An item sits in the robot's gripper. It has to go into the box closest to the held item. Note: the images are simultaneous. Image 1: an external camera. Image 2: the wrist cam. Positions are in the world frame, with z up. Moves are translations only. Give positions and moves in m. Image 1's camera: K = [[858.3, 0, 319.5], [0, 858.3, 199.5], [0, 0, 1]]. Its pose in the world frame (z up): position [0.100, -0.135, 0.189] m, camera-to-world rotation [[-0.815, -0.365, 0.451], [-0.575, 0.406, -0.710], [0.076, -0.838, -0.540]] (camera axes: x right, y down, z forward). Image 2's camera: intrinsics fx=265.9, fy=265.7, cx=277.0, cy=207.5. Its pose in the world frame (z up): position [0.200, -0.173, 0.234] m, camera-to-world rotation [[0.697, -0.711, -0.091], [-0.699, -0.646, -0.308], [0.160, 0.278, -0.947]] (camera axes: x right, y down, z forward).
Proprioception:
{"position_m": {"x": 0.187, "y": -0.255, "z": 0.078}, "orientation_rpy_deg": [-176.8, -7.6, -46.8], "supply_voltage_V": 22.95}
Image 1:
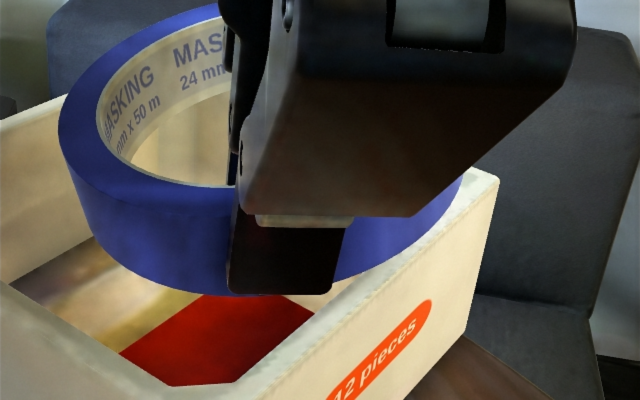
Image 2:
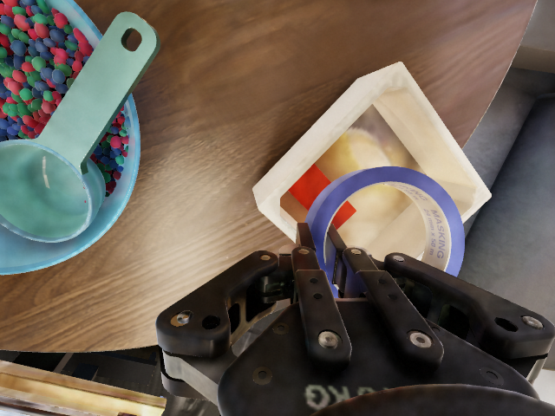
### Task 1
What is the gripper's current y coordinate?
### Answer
-0.255
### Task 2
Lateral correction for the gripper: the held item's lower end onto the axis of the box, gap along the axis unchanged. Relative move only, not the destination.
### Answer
{"x": 0.026, "y": 0.005, "z": 0.000}
